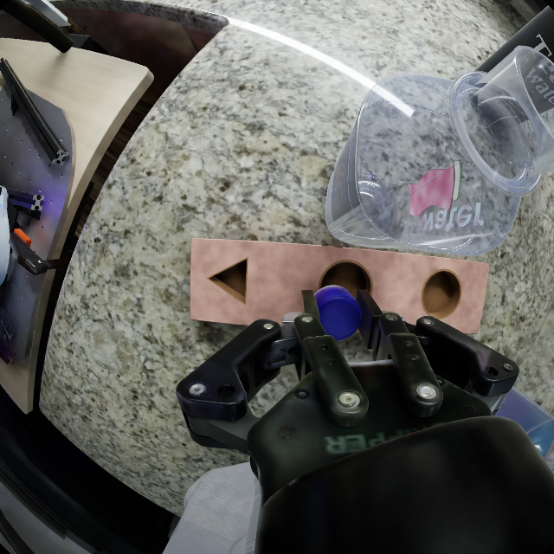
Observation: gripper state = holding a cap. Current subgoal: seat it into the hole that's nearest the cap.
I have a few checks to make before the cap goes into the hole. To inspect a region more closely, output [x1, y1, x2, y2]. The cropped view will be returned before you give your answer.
[260, 230, 390, 360]
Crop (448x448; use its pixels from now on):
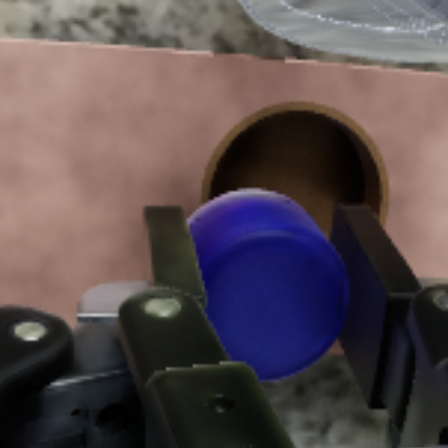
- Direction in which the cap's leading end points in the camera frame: [0.01, -0.25, 0.97]
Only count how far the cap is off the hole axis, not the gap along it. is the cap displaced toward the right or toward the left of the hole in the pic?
toward the left
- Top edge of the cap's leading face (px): [252, 188]
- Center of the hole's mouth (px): [296, 200]
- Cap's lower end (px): [247, 265]
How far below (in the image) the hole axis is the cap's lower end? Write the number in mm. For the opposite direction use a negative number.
11.2
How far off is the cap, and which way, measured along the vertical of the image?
11.2 mm toward the bottom
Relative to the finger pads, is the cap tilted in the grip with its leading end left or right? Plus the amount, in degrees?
Left, 2°
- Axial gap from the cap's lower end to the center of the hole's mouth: 9.5 mm
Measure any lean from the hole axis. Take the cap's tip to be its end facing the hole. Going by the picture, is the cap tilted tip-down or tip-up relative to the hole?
tip-up
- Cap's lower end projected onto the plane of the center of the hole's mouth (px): [240, 254]
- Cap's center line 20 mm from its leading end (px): [269, 307]
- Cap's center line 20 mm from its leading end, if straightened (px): [264, 293]
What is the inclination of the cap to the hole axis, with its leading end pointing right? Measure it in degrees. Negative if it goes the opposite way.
-3
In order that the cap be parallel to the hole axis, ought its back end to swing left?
Yes
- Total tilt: 8°
